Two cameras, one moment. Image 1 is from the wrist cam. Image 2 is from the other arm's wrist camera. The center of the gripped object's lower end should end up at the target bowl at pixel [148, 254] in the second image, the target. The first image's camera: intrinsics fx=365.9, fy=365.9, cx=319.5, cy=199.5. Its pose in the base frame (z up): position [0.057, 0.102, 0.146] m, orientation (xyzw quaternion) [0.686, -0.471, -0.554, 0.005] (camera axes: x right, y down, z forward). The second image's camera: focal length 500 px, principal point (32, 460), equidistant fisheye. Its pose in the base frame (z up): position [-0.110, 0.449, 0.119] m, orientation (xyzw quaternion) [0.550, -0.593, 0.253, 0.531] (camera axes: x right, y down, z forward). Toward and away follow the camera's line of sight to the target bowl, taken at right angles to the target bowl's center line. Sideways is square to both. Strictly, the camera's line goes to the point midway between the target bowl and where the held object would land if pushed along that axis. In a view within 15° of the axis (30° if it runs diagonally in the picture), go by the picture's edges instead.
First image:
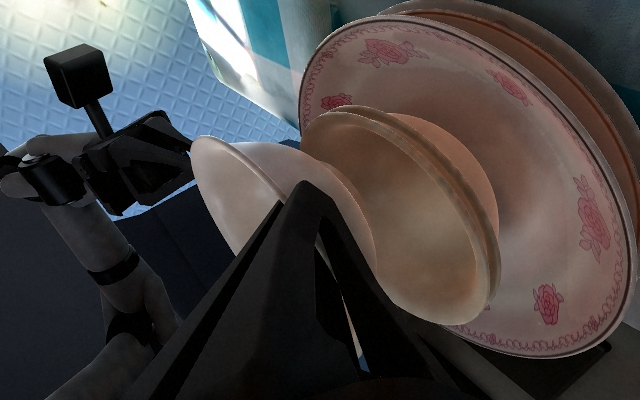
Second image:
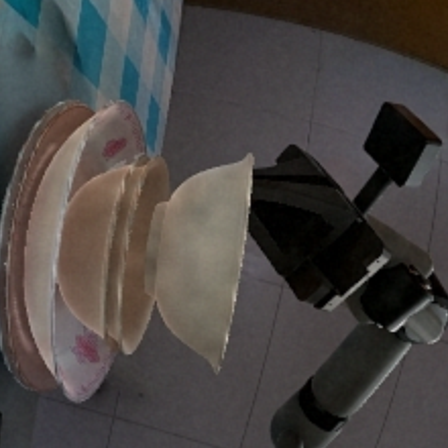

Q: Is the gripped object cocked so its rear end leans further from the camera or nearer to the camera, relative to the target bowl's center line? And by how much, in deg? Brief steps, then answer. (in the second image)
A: If it were straight, the gripped object would be seen about 80° from end-on
It's seen about 82° from end-on
Its rear end leans 82 - 80 = 2° further from the camera, so its leading end points nearer to the camera
=> further, 2°
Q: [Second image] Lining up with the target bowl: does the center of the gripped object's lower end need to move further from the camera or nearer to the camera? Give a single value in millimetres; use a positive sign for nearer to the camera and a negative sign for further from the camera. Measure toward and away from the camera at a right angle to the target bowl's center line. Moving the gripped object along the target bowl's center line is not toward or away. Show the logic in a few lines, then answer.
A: The second image: leading end at (153, 248), target bowl at (148, 254)
The first image: leading end at (335, 203), target bowl at (375, 224)
Let g be the gap along the axis, d the offset away from the second image's camera, and s the offset downward in the second image
s ≈ -3.9 mm
In the second image it looks 2.1 mm out along the axis: 0.98 g + 0.19 d = 2.1
In the first image it looks -20.5 mm across the axis (down is positive): 0.86 d + 0.51 s = -20.5
Solving: g = 6.3 mm, d = -21.5 mm
=> -21.5
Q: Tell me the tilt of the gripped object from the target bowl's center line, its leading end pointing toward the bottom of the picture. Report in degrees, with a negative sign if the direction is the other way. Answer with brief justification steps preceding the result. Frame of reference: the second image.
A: Leading end at (153, 248)
30 mm back along its center line: (211, 258)
If it were straight, that would be at (210, 261)
The difference has a component of 2.2 px toward the top of the picture
At about 1.93 px/mm, that's 2.2 / 1.93 = 1.1 mm
Its rear end leans asin(1.1 / 30) = 2° that way, so its leading end points toward the bottom of the picture
=> 2
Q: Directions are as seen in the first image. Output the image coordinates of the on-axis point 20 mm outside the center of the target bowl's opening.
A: (344, 249)
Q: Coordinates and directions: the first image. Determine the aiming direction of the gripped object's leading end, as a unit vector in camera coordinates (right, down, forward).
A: [0.73, -0.52, 0.44]
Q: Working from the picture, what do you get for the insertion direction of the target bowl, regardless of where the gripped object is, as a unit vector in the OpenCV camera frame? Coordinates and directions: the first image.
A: [0.76, -0.53, 0.39]
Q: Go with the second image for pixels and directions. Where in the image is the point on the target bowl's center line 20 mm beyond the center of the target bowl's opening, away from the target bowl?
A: (183, 262)
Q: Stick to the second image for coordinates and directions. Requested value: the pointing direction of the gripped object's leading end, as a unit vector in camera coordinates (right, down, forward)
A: [-0.93, -0.23, 0.29]
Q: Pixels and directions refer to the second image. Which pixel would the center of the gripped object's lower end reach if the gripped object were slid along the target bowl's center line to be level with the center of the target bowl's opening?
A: (141, 246)
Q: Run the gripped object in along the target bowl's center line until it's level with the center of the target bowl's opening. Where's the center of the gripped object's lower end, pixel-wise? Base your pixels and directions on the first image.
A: (344, 196)
